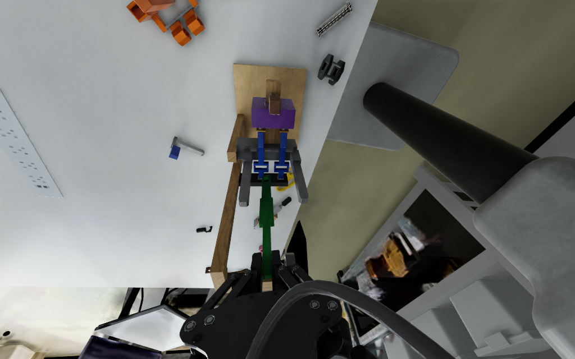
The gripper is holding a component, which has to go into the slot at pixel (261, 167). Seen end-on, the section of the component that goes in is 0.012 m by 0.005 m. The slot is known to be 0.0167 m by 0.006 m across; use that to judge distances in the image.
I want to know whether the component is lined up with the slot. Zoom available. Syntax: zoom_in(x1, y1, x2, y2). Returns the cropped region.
zoom_in(210, 140, 310, 240)
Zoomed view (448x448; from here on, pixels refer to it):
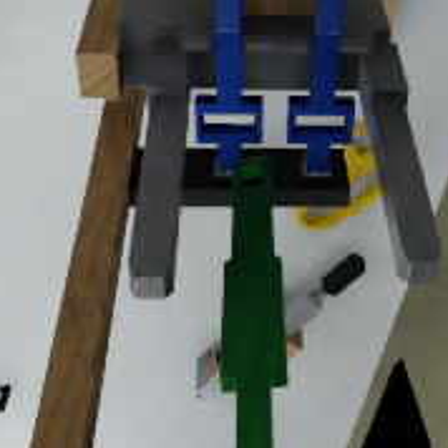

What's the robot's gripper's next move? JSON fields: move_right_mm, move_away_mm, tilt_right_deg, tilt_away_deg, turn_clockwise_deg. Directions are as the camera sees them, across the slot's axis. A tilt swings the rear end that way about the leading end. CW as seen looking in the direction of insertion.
{"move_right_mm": -7.6, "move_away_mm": -11.7, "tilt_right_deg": 0, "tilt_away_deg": 6, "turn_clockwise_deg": 6}

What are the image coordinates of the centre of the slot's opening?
[229, 124]

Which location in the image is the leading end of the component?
[252, 160]

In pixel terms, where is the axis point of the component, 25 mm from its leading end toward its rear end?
[252, 202]

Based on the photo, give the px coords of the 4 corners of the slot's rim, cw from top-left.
[201, 115], [256, 115], [256, 133], [202, 133]

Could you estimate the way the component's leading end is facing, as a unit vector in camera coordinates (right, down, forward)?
[-0.09, -0.53, 0.84]

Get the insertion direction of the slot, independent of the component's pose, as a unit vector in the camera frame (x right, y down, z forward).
[-0.09, -0.61, 0.78]

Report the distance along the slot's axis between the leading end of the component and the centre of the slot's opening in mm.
3.9 mm

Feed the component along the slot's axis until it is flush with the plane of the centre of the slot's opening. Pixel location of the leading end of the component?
[252, 153]

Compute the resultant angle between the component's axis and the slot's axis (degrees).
6
